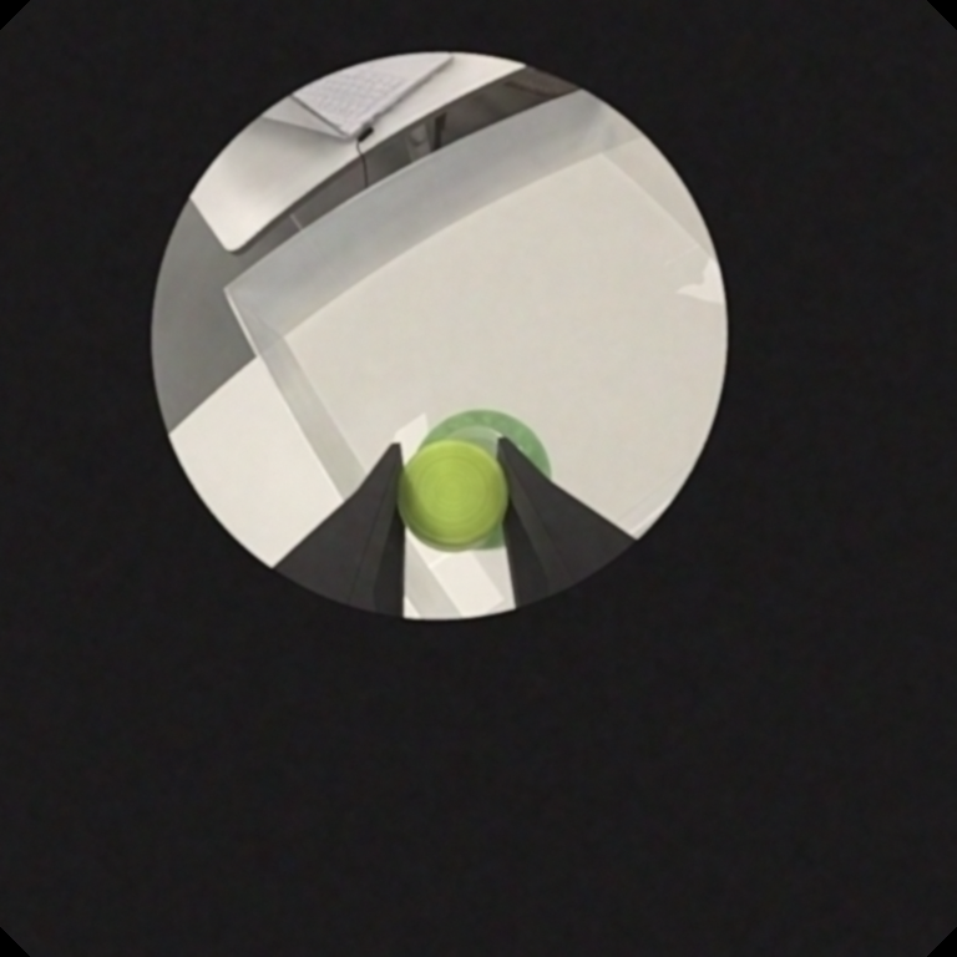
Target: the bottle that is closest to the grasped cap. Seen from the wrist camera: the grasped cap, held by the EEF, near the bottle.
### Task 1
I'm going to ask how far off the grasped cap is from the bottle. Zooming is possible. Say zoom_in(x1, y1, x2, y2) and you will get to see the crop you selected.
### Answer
zoom_in(350, 390, 620, 660)
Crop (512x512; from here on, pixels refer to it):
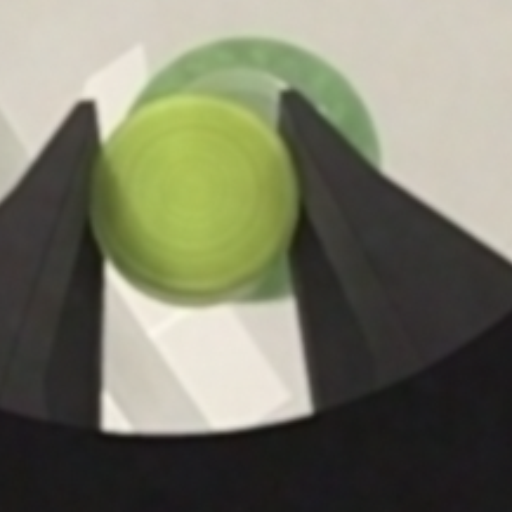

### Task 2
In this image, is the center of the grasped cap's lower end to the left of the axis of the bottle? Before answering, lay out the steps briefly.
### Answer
Lower end at [194, 209], bottle at [231, 139]
Gap along the axis ≈ 19.3 mm
Pushed straight on, it lands at [208, 216]
Its miss has a component of 23.2 px to the left
Scale that way ≈ 5.72 px/mm
Offset = 23.2 / 5.72 = 4.1 mm
Final answer: Yes

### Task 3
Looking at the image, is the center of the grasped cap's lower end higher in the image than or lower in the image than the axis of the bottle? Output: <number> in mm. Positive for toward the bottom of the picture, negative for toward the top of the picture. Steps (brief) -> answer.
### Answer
Lower end at [194, 209], bottle at [231, 139]
Gap along the axis ≈ 19.3 mm
Pushed straight on, it lands at [208, 216]
Its miss has a component of 77.4 px toward the bottom of the picture
Scale that way ≈ 5.72 px/mm
Offset = 77.4 / 5.72 = 13.5 mm
Final answer: 13.5

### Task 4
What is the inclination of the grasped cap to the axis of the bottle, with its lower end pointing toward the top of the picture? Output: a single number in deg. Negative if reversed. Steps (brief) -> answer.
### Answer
Lower end at [194, 209]
10 mm back along its center line: [193, 192]
If it were straight, that would be at [185, 205]
The difference has a component of 12.7 px toward the top of the picture
At about 7.14 px/mm, that's 12.7 / 7.14 = 1.8 mm
Its upper end leans asin(1.8 / 10) = 10° that way, so its lower end points toward the bottom of the picture
Final answer: -10
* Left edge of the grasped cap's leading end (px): [95, 207]
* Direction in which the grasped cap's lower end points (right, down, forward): [-0.04, 0.29, 0.96]
